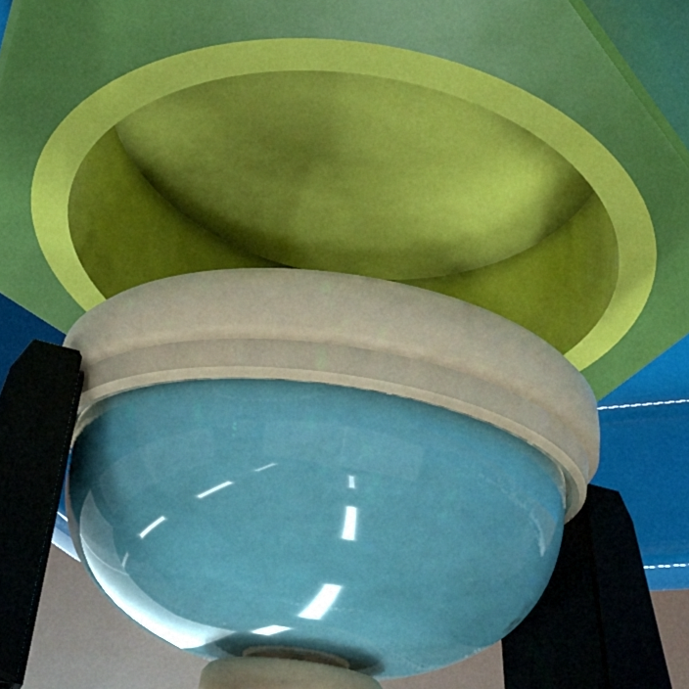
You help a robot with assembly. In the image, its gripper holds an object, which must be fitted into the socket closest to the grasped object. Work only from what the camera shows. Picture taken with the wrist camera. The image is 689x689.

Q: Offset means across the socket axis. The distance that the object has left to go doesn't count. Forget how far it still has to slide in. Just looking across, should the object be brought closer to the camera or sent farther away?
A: closer
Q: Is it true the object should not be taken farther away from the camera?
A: Yes
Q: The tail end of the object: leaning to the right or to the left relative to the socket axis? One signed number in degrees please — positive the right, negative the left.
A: 0
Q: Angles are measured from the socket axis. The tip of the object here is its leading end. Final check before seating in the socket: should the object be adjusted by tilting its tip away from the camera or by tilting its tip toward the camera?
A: It should be adjusted by tilting its tip 6° away from the camera.
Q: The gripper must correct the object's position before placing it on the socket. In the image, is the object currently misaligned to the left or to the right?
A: To the right
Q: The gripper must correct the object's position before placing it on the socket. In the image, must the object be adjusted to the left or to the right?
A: To the left
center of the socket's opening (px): (342, 267)
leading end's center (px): (331, 394)
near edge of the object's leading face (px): (348, 268)
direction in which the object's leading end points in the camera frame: [0.10, -0.89, 0.46]
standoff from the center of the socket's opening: 16.7 mm
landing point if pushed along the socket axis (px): (345, 286)
